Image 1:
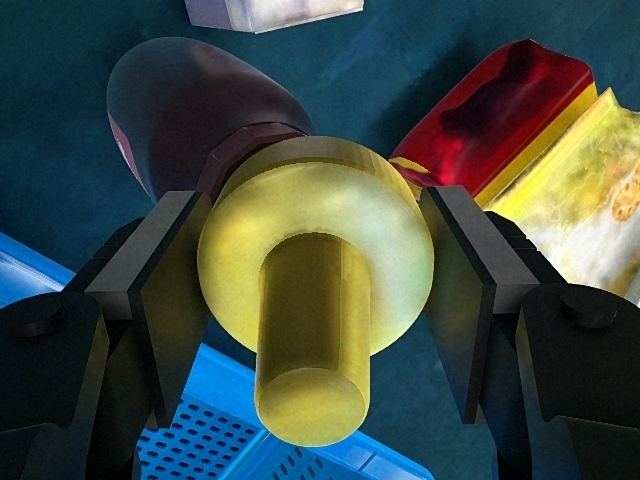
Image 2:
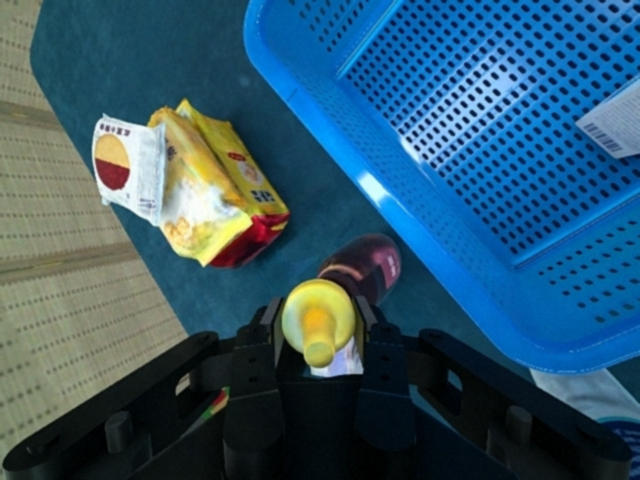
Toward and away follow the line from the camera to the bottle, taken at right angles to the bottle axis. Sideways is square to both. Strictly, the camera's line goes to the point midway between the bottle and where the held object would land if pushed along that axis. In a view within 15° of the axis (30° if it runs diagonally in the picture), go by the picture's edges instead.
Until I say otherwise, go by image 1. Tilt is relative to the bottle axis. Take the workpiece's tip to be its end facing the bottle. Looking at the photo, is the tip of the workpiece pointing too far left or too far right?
It's pointing too far right.
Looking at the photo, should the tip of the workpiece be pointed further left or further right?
It should be pointed further left.
